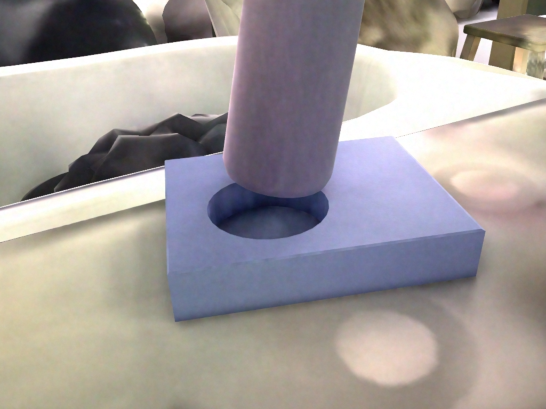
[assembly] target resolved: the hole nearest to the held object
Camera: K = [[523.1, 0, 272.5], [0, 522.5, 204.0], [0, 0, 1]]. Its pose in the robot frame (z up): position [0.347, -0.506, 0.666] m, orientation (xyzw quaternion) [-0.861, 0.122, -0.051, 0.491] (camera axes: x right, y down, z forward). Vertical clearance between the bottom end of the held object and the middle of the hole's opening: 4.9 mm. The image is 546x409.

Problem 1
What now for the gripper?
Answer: Swing the held object's upper end 10 deg left, pivoting on its bottom. Move the held object 3.3 mm left and 13.6 mm toward the camera. Then slide it straight in.
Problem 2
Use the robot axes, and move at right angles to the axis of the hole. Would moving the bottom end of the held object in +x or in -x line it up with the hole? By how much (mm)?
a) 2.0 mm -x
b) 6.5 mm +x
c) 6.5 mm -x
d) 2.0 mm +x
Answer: c
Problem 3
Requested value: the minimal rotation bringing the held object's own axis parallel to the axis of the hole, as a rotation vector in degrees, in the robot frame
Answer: [-3, -9, 0]
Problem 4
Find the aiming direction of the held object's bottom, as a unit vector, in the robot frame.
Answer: [-0.16, 0.05, -0.99]
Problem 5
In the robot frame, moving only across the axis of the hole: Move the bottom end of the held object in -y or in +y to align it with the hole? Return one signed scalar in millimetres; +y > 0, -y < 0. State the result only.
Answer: -12.4
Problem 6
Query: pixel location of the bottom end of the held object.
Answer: [276, 172]
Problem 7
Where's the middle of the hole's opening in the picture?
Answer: [267, 204]
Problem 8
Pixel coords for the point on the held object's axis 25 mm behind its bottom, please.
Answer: [287, 104]
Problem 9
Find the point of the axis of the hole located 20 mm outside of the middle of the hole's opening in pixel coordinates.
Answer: [265, 149]
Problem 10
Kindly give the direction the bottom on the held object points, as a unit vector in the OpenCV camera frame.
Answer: [-0.13, 0.85, 0.52]
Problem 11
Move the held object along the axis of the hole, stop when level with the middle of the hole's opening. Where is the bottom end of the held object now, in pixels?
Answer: [276, 184]
